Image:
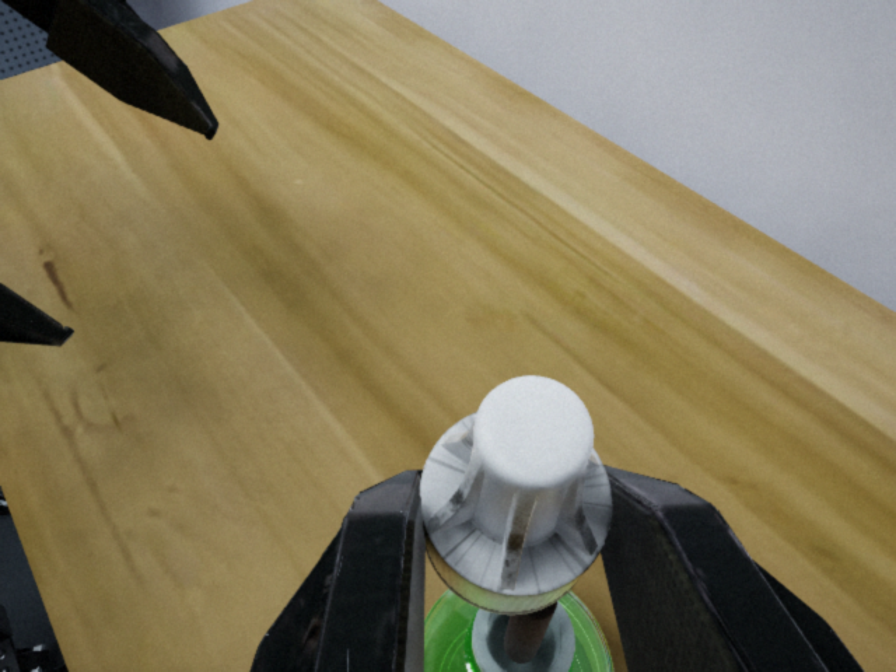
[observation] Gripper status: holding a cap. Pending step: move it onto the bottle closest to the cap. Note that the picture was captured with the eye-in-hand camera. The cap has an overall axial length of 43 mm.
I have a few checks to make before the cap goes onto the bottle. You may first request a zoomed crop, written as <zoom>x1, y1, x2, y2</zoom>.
<zoom>360, 382, 650, 672</zoom>
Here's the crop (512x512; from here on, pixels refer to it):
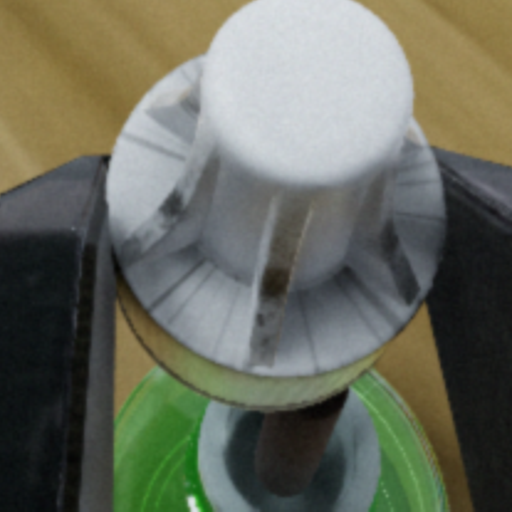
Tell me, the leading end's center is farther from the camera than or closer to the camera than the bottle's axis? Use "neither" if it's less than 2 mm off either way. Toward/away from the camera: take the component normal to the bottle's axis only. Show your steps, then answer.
Leading end at [260, 248], bottle at [313, 379]
Gap along the axis ≈ 6.8 mm
Pushed straight on, it lands at [255, 276]
Its miss has a component of 81.5 px farther from the camera
Scale that way ≈ 10.19 px/mm
Offset = 81.5 / 10.19 = 8.0 mm
Answer: farther
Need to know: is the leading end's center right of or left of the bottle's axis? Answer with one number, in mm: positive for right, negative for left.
-7.6
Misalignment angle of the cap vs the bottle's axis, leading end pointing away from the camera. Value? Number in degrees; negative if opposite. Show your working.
Leading end at [260, 248]
30 mm back along its center line: [290, 143]
If it were straight, that would be at [288, 82]
The difference has a component of 55.8 px closer to the camera
At about 11.98 px/mm, that's 55.8 / 11.98 = 4.7 mm
Its top leans asin(4.7 / 30) = 9° that way, so its leading end points farther from the camera
Answer: 9
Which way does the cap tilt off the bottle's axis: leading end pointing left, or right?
left
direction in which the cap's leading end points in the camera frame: [0.01, 0.50, 0.86]
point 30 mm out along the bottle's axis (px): [357, 249]
